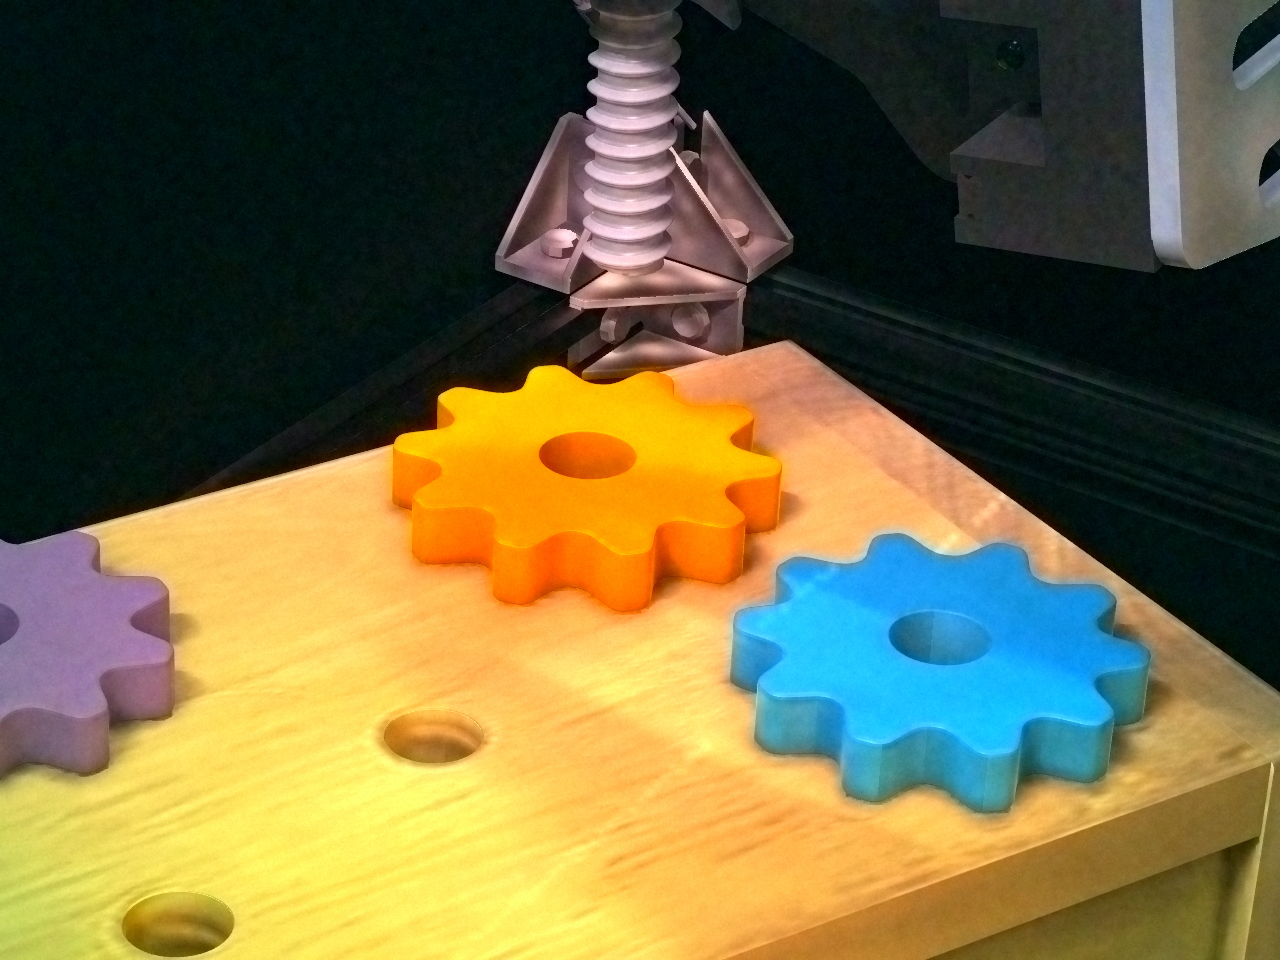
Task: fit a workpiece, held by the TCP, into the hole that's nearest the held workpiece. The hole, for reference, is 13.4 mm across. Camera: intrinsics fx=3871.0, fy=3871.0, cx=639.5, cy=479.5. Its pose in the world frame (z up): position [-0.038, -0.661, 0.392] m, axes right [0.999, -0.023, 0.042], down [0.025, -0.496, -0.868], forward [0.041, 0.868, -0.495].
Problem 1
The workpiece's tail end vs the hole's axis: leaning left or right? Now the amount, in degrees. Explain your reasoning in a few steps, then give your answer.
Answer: Bottom at (623, 260)
30 mm back along its center line: (630, 57)
If it were straight, that would be at (632, 55)
The difference has a component of 1.3 px left
At about 7.62 px/mm, that's 1.3 / 7.62 = 0.2 mm
Its tail end leans asin(0.2 / 30) = 0° that way
Answer: 0 deg
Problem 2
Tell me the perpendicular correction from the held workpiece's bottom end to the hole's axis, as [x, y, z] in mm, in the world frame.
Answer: [-3.7, 0.6, 0.0]
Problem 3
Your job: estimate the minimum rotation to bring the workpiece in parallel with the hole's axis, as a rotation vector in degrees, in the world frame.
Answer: [-1, 0, 0]
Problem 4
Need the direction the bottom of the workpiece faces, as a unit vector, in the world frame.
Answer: [0.01, 0.01, -1.00]
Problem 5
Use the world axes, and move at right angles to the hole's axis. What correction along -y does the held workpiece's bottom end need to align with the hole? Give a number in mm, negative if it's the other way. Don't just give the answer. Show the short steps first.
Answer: Move right ≈ -3.7 mm, along [1.00, -0.04, 0.00]
Move to the far side ≈ 0.4 mm, along [0.04, 1.00, 0.00]
y: -3.7 × -0.04 + 0.4 × 1.0 = 0.5 mm
Answer: -0.5
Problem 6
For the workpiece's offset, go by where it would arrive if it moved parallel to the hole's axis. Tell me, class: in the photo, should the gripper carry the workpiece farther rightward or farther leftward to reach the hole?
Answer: It should carry it farther leftward.
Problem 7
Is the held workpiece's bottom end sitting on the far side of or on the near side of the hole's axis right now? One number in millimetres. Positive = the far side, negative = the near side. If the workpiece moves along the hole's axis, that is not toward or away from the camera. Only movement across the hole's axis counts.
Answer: -0.4
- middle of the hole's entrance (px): (587, 454)
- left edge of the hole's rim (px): (538, 452)
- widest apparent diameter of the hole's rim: 97 px
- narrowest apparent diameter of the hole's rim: 47 px
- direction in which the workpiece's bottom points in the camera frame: [-0.04, 0.86, 0.51]
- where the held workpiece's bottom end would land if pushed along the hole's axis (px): (614, 457)
